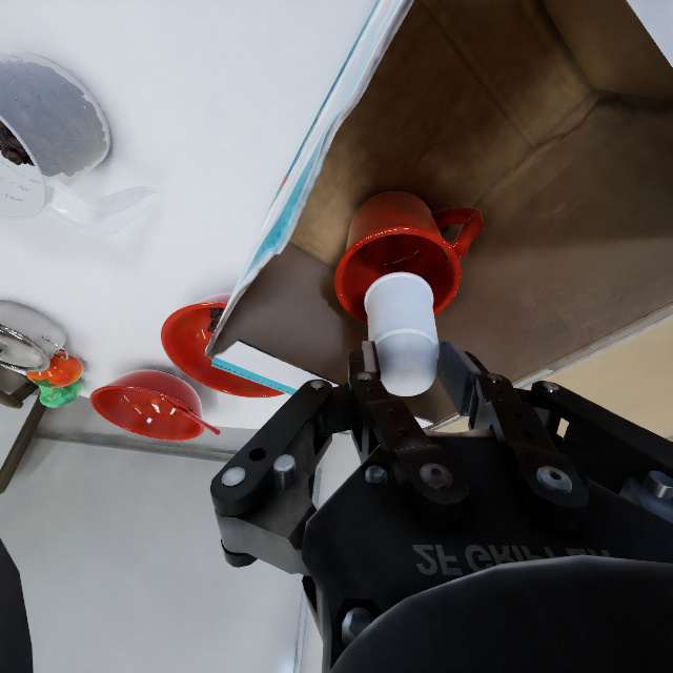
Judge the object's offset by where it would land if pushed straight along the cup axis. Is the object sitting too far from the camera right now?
No
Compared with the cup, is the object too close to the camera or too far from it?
Too close
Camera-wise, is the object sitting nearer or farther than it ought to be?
nearer
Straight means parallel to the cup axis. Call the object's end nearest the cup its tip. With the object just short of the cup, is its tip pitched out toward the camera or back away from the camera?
Back away from the camera
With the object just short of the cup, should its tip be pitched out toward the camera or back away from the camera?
Out toward the camera
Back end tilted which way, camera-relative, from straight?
Toward the camera.
